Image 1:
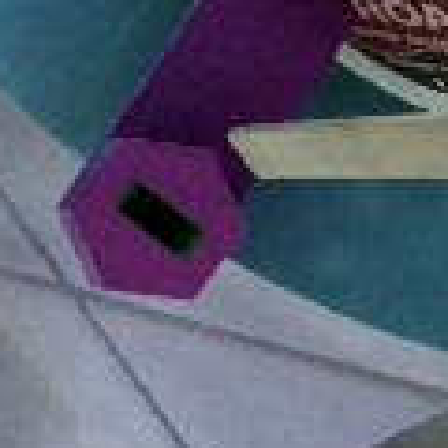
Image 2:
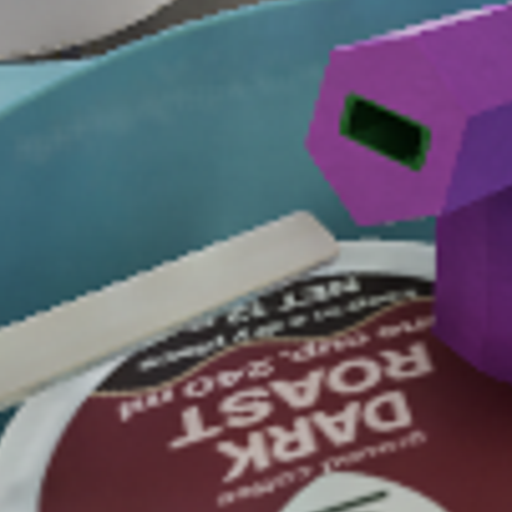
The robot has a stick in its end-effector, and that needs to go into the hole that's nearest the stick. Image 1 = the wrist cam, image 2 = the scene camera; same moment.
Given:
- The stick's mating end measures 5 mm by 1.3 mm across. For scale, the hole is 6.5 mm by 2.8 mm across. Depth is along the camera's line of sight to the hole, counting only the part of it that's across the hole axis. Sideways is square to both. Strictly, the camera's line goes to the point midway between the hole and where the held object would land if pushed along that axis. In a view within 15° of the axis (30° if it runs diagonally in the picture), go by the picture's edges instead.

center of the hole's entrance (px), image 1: [159, 219]
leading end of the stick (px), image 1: [246, 152]
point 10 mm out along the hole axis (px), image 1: [172, 221]
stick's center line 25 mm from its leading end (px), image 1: [315, 151]
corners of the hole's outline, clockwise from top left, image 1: [139, 183], [200, 229], [180, 255], [119, 209]
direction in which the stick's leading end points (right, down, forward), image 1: [-0.28, 0.01, 0.96]
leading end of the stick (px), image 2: [322, 235]
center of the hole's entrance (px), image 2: [384, 131]
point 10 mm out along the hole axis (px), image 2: [289, 165]
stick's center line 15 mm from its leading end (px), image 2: [154, 303]
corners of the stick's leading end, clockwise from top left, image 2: [305, 207], [346, 251], [339, 264], [298, 220]
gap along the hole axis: 1 mm
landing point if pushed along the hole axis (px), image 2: [327, 233]
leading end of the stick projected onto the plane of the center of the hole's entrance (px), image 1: [246, 152]
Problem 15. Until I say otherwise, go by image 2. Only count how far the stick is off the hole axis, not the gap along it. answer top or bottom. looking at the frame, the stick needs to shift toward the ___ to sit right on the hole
top
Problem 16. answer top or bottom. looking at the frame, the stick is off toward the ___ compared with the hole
bottom
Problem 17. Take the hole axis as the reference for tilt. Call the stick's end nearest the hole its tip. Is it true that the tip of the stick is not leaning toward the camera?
No
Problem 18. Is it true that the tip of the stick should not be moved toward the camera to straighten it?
Yes
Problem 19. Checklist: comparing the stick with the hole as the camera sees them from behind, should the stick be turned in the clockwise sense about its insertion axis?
No
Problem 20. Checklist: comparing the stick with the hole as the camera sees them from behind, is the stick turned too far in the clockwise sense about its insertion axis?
Yes
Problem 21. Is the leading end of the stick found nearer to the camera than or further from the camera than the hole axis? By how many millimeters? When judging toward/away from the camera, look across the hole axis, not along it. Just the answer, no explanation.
8 mm further
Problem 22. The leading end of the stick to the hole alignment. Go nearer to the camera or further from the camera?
nearer
